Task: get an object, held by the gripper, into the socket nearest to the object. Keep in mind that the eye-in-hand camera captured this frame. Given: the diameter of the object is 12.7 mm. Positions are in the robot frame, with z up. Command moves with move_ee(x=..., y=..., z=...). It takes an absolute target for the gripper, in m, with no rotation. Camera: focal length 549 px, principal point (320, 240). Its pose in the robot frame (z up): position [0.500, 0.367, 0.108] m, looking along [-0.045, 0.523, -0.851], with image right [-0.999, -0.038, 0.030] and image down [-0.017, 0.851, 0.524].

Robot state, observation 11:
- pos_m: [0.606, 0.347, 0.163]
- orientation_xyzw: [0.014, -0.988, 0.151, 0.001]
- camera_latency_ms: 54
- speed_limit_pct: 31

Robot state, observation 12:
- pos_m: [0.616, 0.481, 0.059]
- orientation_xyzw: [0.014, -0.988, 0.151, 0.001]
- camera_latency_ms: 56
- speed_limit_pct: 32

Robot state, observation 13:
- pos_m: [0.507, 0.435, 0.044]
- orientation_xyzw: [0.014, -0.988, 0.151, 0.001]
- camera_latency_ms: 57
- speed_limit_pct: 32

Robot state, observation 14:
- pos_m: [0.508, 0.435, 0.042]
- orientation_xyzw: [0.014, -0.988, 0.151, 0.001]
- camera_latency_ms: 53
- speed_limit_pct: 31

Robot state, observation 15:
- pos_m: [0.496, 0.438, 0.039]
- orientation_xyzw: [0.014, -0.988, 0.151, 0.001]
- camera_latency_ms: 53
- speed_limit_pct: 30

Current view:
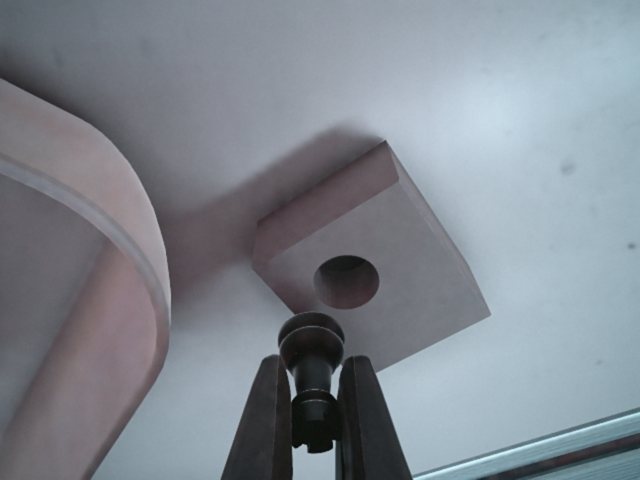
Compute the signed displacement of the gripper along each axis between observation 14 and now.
[-0.012, 0.003, -0.003]
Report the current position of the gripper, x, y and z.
[0.496, 0.438, 0.039]
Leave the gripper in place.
move_ee(x=0.496, y=0.438, z=0.039)
